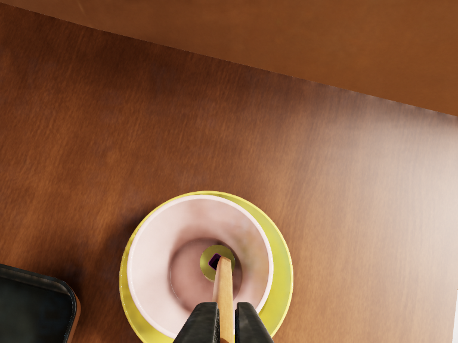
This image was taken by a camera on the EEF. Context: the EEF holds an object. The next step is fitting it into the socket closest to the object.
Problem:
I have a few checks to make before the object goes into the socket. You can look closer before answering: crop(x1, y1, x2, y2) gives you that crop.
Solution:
crop(160, 220, 260, 320)
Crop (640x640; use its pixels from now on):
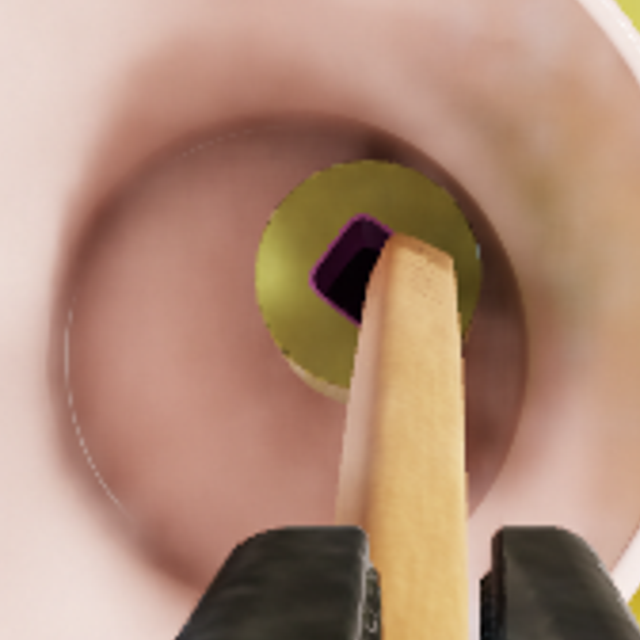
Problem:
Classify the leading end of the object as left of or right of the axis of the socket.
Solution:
right
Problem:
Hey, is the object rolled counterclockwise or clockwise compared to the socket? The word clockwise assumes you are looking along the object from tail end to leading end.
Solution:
counterclockwise
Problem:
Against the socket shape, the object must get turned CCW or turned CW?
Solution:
CW
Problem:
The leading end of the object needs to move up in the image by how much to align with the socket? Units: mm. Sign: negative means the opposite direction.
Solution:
0.3
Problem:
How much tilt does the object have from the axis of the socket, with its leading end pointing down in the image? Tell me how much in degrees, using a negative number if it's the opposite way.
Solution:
-11
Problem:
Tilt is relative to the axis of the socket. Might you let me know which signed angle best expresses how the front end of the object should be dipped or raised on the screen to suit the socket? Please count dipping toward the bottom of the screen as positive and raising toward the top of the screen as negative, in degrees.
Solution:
+11°
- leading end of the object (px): [410, 275]
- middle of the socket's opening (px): [368, 273]
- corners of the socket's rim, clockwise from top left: [360, 210], [430, 264], [376, 336], [306, 282]
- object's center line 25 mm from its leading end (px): [409, 304]
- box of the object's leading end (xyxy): [363, 227, 457, 323]
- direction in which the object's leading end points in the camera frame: [-0.01, 0.09, 1.00]
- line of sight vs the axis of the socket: 5°
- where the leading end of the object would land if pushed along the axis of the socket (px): [410, 276]
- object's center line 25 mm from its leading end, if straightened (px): [410, 249]
